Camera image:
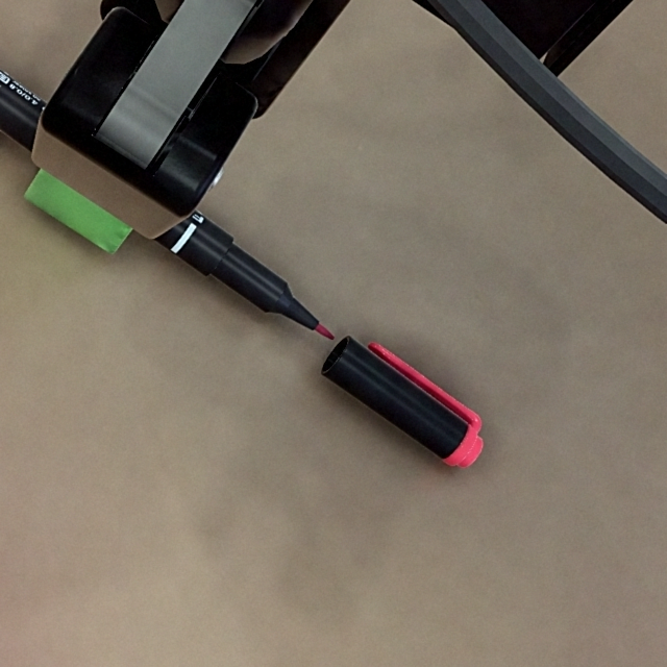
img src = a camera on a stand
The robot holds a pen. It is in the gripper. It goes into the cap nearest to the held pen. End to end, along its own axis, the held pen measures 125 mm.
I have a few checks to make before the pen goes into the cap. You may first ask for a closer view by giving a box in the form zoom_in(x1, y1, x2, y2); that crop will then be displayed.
zoom_in(250, 260, 390, 400)
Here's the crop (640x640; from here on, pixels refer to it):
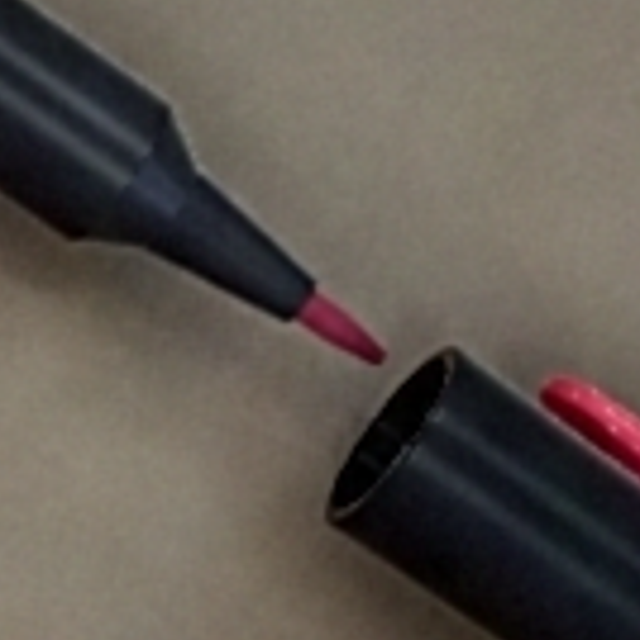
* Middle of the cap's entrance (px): x=389, y=433
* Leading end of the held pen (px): x=385, y=361
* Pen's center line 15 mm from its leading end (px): x=139, y=186
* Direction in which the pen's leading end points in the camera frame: [0.79, 0.57, 0.22]
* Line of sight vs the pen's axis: 77°
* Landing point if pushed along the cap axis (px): x=414, y=382
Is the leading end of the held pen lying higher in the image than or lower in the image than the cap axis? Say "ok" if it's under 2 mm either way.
Higher
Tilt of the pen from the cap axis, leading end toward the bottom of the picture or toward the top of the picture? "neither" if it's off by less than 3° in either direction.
neither
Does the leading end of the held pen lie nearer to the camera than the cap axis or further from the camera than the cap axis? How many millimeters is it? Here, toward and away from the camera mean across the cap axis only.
2.3 mm further
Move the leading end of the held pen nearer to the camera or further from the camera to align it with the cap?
Nearer
